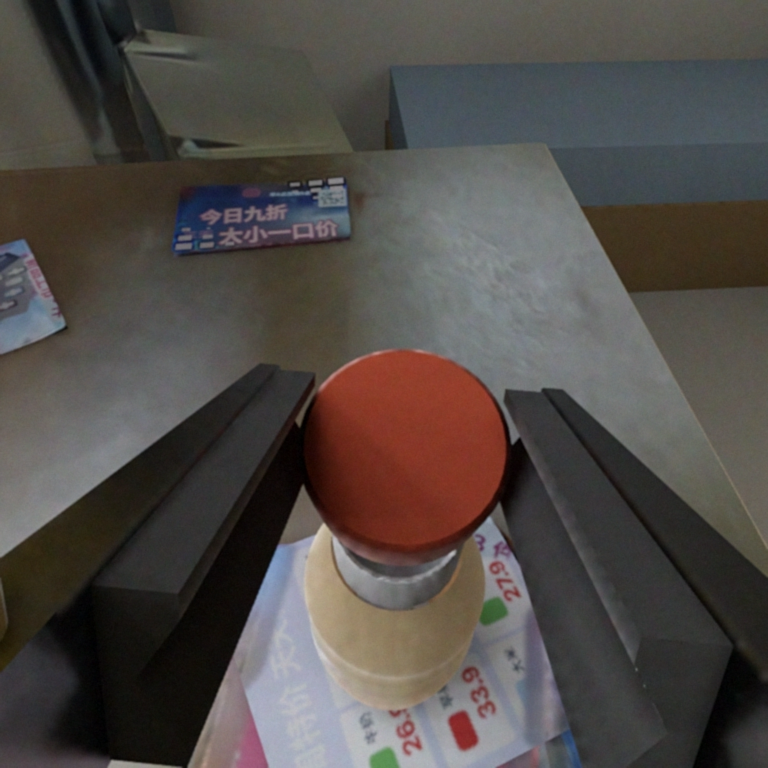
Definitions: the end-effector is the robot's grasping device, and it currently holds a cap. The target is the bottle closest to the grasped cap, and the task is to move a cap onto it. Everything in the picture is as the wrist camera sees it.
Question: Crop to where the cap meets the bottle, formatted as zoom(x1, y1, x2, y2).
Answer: zoom(200, 340, 550, 690)
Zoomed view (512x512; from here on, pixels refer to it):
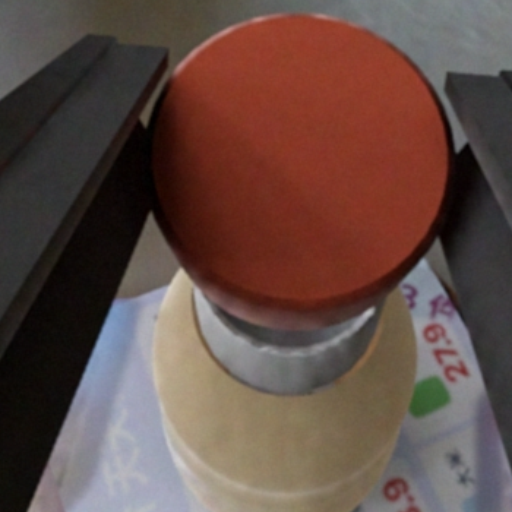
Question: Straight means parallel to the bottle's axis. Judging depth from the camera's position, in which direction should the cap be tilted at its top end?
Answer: Away from the camera's position
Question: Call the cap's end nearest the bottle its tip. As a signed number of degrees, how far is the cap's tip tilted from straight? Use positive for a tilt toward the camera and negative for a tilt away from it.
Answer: -14°
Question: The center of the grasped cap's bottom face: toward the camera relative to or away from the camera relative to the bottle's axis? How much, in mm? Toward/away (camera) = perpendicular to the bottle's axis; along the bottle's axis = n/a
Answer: toward, 2.1 mm
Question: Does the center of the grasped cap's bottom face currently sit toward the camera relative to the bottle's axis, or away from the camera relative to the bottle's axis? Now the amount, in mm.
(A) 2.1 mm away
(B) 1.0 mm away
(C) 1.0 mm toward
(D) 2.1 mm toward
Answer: D
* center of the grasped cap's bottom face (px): (295, 189)
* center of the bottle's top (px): (291, 257)
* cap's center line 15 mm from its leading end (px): (298, 159)
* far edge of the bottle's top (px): (298, 170)
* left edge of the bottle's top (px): (191, 248)
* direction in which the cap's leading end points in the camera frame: [0.00, 0.42, 0.91]
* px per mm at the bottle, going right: 5.6
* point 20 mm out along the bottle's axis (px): (295, 202)
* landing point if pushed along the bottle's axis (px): (289, 268)
